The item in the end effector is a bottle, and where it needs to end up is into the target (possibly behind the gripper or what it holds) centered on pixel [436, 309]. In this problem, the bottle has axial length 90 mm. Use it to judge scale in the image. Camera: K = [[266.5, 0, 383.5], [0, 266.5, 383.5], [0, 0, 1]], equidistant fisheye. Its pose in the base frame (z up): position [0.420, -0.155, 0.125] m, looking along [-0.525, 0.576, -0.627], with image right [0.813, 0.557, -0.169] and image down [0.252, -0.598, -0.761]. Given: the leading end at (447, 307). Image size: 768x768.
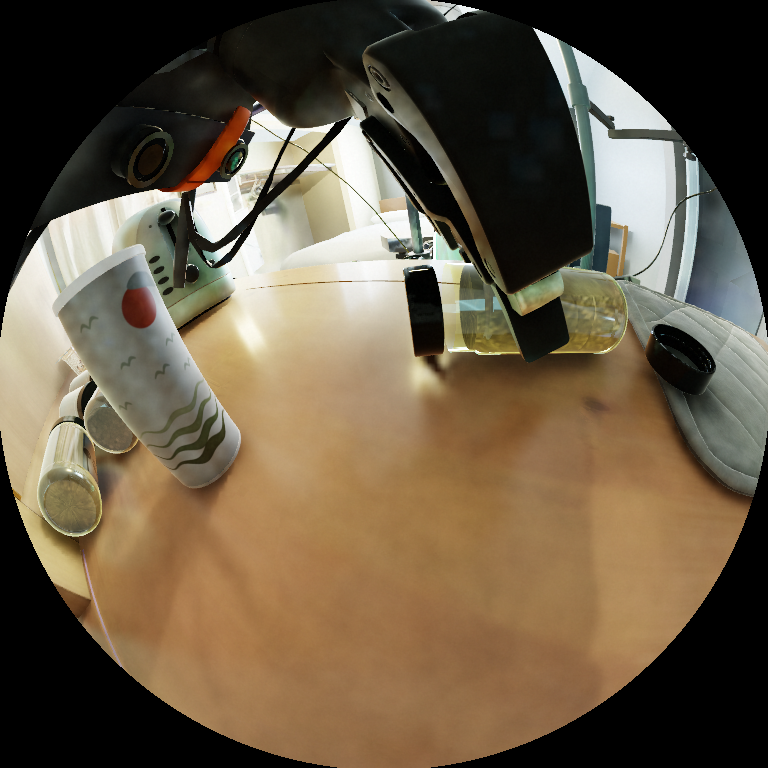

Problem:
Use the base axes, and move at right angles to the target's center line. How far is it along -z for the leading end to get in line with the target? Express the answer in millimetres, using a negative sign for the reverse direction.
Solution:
5
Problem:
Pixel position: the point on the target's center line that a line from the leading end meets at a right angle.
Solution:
(444, 308)
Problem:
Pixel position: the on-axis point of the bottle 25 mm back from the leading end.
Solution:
(500, 307)
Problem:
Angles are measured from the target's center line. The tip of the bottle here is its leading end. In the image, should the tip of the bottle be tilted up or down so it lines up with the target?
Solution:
down
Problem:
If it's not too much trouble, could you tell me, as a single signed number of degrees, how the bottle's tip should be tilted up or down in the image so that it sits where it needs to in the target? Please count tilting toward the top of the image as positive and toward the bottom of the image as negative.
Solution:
-4°
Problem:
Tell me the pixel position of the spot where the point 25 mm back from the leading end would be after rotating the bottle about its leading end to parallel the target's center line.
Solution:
(500, 303)
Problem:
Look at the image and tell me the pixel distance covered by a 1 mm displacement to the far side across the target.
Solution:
0.2
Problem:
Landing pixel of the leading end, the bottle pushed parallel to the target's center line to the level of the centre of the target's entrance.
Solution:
(439, 308)
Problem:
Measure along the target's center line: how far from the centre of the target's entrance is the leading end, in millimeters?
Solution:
4 mm
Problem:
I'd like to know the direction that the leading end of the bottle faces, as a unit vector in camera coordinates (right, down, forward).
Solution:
[-0.99, 0.04, 0.10]
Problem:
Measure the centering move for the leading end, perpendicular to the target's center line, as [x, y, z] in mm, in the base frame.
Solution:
[-5.5, 8.3, -4.8]
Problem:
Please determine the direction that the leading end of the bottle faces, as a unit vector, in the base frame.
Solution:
[-0.85, -0.52, 0.07]
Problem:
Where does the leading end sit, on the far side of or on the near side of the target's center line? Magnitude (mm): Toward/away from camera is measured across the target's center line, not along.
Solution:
Hard to tell from this view: probably between 20 mm to the near side and 2 mm to the near side. I'd look again from closer, or from another side.
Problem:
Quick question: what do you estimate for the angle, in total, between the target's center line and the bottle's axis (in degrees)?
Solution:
4
